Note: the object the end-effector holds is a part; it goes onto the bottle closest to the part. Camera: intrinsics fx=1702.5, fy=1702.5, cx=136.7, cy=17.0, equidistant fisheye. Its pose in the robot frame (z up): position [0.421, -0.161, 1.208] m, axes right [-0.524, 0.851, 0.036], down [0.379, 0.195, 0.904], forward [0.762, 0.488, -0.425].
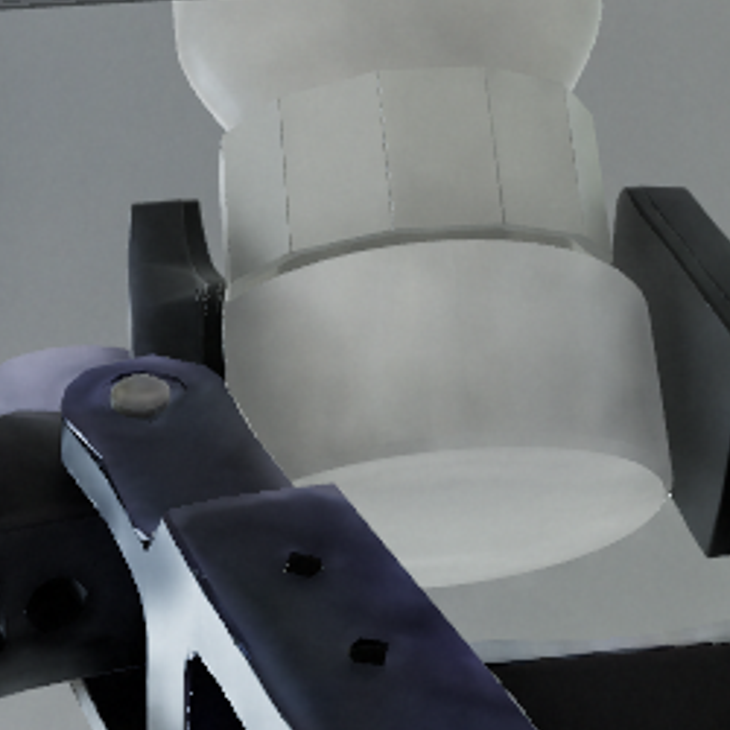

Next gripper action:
Tilt the part's tail end 10° further from the camera, pivoting on its leading end. Move the part 0.6 mm further from the camera. Then slide it straight on.
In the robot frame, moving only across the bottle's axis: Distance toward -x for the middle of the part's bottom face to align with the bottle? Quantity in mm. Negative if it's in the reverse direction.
-0.2
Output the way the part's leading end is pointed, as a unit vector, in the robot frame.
[0.14, 0.10, -0.99]
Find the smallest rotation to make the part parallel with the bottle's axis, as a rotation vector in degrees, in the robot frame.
[-6, 8, 0]
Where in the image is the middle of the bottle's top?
(418, 288)
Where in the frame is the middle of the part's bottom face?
(420, 344)
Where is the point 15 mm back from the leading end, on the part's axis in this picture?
(435, 490)
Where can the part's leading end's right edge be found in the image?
(646, 316)
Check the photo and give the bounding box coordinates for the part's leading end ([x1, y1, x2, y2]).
[190, 237, 647, 427]
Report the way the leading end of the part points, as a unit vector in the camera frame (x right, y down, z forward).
[-0.02, -0.82, 0.57]
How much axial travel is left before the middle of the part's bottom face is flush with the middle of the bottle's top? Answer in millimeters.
5.7 mm
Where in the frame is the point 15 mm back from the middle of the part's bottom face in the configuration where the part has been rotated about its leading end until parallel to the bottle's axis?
(433, 497)
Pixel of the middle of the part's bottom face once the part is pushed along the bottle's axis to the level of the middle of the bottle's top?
(414, 287)
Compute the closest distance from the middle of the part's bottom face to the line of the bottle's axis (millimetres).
0.7 mm
